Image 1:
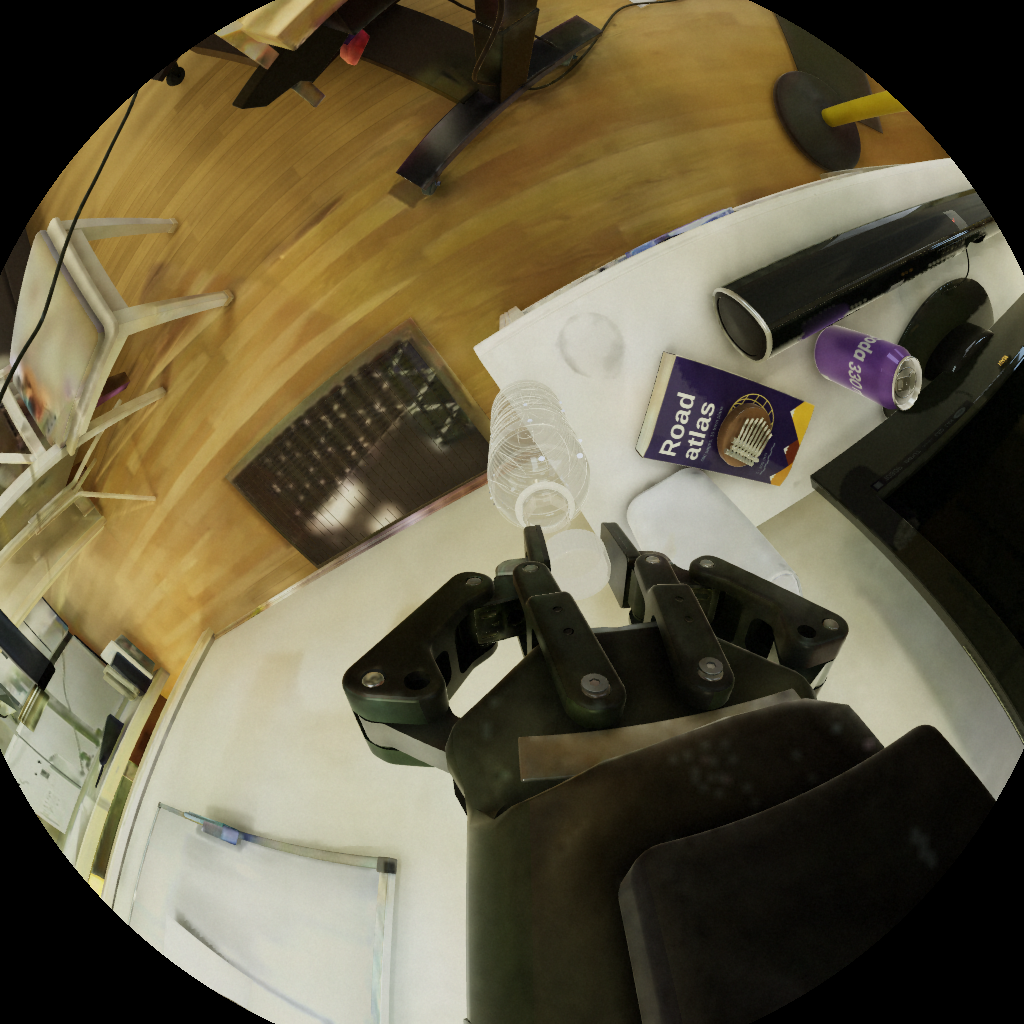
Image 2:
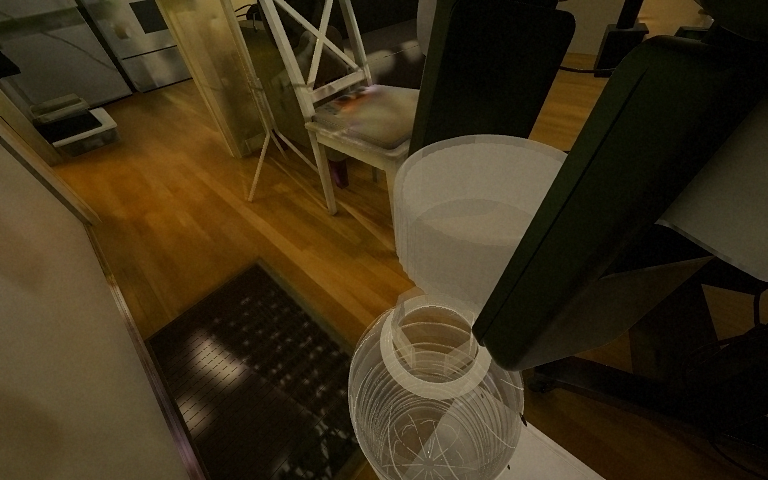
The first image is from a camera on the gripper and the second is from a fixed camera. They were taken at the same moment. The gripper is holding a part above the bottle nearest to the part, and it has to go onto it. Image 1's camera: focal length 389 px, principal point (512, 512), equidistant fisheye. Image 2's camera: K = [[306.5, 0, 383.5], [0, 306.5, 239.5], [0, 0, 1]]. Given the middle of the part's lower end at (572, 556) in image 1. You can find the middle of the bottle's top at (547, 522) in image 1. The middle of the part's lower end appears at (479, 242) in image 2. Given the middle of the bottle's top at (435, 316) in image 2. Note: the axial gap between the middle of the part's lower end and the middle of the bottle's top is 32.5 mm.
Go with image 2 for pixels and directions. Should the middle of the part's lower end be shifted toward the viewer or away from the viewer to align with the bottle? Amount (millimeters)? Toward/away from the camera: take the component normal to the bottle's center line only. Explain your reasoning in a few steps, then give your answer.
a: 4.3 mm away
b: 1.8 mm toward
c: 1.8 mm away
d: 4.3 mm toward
Image 2: leading end at (479, 242), bottle at (435, 316)
Image 1: leading end at (572, 556), bottle at (547, 522)
Let g be the gap along the axis, d the offset away from image 2's camera, and s the offset to the right in image 2
s ≈ 7.2 mm
In image 2 it looks 13.1 mm out along the axis: 0.53 g + 0.84 d - 0.07 s = 13.1
In image 1 it looks 16.4 mm out along the axis: 0.57 g - 0.54 d - 0.62 s = 16.4
Solving: g = 32.5 mm, d = -4.3 mm
Answer: a

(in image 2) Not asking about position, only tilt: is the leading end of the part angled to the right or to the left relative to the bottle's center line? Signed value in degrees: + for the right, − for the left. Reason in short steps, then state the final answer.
Leading end at (479, 242)
10 mm back along its center line: (487, 195)
If it were straight, that would be at (487, 195)
The difference has a component of 0.4 px to the right
At about 6.89 px/mm, that's 0.4 / 6.89 = 0.1 mm
Its tail end leans asin(0.1 / 10) = 1° that way, so its leading end points to the left
Answer: -1

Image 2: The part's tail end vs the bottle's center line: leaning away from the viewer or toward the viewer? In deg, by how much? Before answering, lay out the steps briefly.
If it were straight, the part would be seen about 46° from end-on
It's seen about 46° from end-on
Its tail end leans 46 - 46 = 0°
Answer: 0°
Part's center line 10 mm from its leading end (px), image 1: (576, 571)
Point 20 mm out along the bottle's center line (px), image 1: (552, 546)
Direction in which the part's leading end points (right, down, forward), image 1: [-0.03, -0.53, 0.85]
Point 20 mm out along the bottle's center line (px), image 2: (438, 266)
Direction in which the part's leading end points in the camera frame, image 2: [0.08, 0.72, 0.69]
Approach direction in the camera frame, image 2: [0.09, 0.72, 0.69]
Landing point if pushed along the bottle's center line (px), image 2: (462, 335)
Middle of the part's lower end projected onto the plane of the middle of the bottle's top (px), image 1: (562, 515)
